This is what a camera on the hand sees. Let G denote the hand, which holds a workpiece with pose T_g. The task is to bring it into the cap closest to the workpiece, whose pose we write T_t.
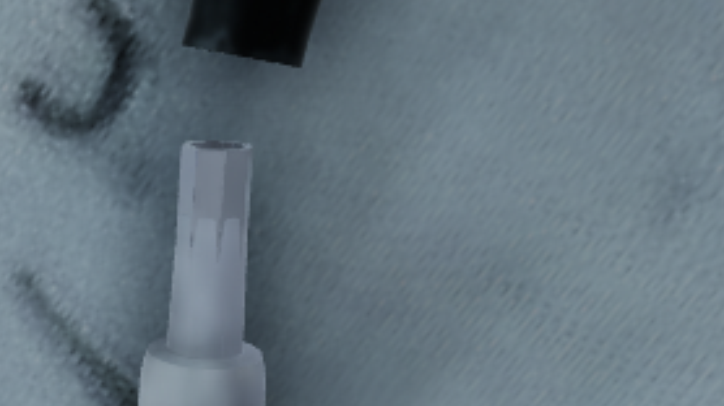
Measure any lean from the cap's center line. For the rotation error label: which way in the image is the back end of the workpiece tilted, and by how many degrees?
Right, 10°
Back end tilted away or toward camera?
away
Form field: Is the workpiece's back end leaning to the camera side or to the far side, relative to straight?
The back end leans 4° to the far side.
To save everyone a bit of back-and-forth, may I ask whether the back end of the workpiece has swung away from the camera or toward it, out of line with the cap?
Away
